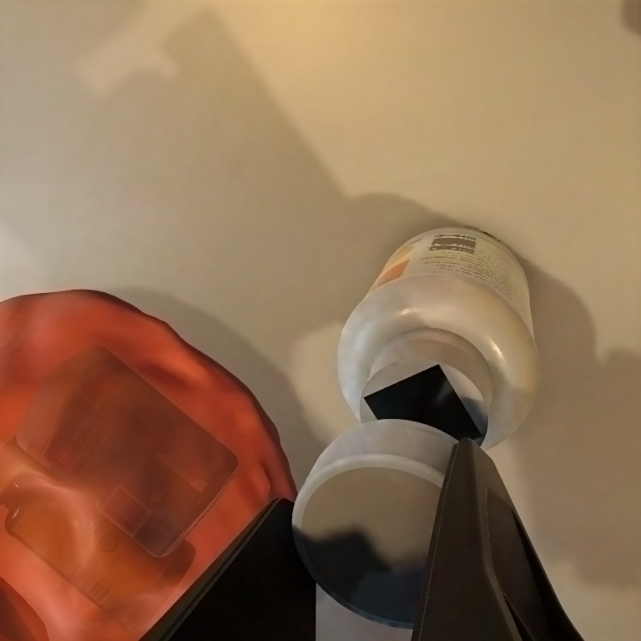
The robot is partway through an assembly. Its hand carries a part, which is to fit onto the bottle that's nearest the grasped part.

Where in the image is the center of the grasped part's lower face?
(403, 500)
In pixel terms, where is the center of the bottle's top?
(421, 416)
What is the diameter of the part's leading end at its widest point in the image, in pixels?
189 px
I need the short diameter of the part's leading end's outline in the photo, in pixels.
148 px
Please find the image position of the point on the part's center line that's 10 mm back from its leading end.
(394, 532)
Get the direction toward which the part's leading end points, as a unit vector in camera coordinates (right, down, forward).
[0.30, -0.33, 0.89]
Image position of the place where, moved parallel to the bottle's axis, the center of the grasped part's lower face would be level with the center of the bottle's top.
(418, 438)
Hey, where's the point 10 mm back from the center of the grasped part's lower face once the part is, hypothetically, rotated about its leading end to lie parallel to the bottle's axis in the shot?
(395, 533)
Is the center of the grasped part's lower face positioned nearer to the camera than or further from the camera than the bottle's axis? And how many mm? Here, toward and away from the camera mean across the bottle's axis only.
further, 6 mm
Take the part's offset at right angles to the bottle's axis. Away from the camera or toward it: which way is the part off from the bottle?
away
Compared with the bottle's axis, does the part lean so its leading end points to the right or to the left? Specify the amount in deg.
right, 1°
